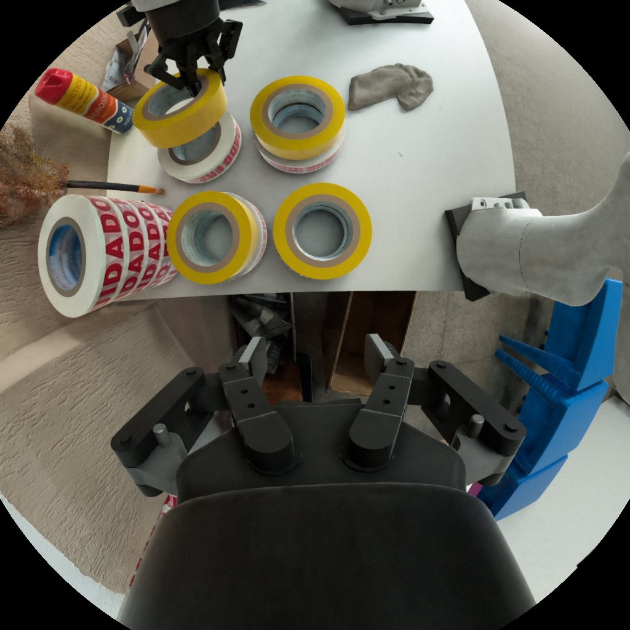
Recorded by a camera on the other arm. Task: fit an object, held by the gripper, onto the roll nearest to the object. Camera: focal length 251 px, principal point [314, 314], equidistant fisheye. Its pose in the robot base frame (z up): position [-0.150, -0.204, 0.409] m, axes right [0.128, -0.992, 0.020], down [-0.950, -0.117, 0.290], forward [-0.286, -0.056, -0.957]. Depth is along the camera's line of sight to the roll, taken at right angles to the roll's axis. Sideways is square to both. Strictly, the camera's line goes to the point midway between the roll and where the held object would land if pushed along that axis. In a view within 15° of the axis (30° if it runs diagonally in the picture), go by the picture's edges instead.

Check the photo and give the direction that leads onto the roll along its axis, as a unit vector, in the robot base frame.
[0.00, 0.00, -1.00]
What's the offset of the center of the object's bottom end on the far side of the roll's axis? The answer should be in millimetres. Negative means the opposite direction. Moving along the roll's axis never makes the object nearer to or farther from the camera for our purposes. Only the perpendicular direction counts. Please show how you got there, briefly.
Leading end at [184, 114], roll at [193, 138]
Gap along the axis ≈ 50.3 mm
Pushed straight on, it lands at [197, 127]
Its miss has a component of 4.7 px to the far side
Scale that way ≈ 0.46 px/mm
Offset = 4.7 / 0.46 = 10.2 mm
Answer: 10.2
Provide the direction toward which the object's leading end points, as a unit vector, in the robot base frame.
[-0.31, 0.00, -0.95]
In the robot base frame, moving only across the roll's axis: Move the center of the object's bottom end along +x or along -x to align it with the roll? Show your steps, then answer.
Move right ≈ -17.9 mm, along [0.78, -0.63, 0.00]
Move to the far side ≈ -10.3 mm, along [0.63, 0.78, 0.00]
x: -17.9 × 0.78 + -10.3 × 0.63 = -20.5 mm
Answer: -x
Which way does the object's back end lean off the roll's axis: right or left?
right
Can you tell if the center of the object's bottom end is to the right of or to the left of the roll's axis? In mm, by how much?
right, 17.9 mm
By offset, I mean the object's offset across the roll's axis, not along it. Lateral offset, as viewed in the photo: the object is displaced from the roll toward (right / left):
Right
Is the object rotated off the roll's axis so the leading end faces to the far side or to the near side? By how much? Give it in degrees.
near side, 11 degrees
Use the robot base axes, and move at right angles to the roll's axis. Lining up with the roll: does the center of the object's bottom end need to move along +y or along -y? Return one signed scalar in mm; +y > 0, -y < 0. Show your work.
Move right ≈ -17.9 mm, along [0.78, -0.63, 0.00]
Move to the far side ≈ -10.3 mm, along [0.63, 0.78, 0.00]
y: -17.9 × -0.63 + -10.3 × 0.78 = 3.2 mm
Answer: 3.2
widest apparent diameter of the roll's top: 88 px
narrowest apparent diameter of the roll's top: 64 px
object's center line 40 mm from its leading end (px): [174, 96]
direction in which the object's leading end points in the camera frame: [-0.06, 0.02, 1.00]
